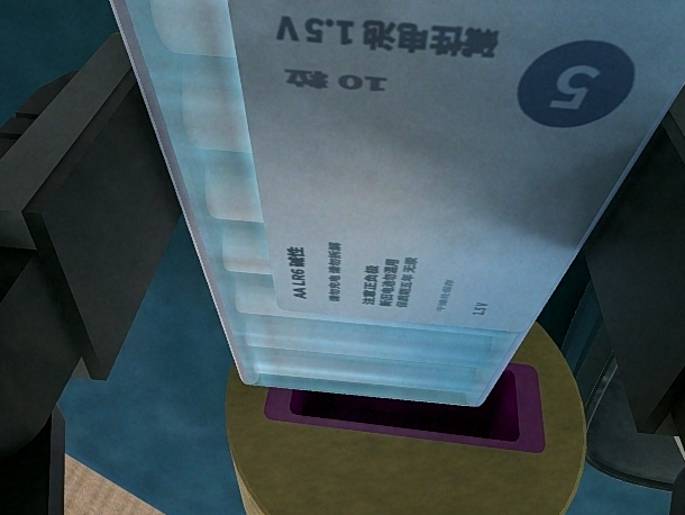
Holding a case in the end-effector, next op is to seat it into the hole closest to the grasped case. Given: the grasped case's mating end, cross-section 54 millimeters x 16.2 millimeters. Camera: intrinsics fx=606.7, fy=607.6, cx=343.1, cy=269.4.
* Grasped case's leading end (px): (363,365)
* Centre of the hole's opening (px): (405,391)
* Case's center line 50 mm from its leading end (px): (376,247)
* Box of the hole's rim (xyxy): [288, 344, 520, 442]
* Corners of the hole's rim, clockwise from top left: (301,344), (514,370), (520,442), (288,413)
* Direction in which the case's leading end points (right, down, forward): [-0.01, 0.51, 0.86]
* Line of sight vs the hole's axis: 31°
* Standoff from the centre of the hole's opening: 22.3 mm
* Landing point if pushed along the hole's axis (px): (358,412)
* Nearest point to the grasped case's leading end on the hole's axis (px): (415,343)

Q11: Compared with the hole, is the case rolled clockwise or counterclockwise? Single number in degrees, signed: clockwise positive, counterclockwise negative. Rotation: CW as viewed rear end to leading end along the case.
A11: -1

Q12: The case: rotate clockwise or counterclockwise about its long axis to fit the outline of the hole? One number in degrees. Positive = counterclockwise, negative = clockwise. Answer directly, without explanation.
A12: -1

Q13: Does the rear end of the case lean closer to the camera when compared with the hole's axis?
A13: Yes

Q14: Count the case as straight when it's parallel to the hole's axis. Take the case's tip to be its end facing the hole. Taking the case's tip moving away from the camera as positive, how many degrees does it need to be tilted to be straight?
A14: -10°

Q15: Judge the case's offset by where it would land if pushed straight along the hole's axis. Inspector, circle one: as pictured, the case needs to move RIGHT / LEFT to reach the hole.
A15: Right

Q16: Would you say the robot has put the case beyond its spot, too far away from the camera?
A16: No
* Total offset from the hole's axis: 14.1 mm
